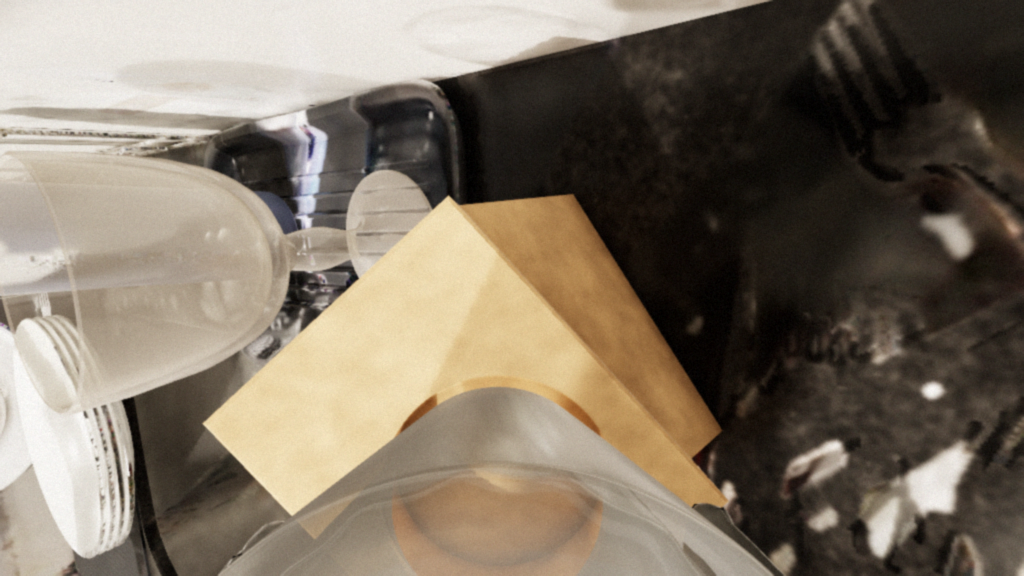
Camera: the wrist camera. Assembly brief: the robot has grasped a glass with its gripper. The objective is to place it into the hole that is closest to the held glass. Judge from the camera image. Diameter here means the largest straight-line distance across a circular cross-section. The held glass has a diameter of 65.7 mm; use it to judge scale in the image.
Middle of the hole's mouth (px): (499, 492)
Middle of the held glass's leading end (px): (497, 500)
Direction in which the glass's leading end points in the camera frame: [-0.02, 0.13, 0.99]
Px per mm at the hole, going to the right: 3.3
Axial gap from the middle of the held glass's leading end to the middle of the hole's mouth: 6 mm
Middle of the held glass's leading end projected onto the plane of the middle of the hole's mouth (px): (497, 492)
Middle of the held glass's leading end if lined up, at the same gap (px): (498, 500)

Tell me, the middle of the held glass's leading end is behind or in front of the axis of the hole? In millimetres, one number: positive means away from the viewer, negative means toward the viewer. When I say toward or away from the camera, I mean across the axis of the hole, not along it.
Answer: 0

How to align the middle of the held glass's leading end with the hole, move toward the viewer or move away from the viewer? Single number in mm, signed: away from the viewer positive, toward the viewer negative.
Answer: 0

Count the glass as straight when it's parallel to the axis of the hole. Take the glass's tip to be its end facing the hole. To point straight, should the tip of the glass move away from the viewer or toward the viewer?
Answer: toward

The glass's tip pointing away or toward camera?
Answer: away

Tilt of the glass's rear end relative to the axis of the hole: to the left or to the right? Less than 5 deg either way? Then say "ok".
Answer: ok
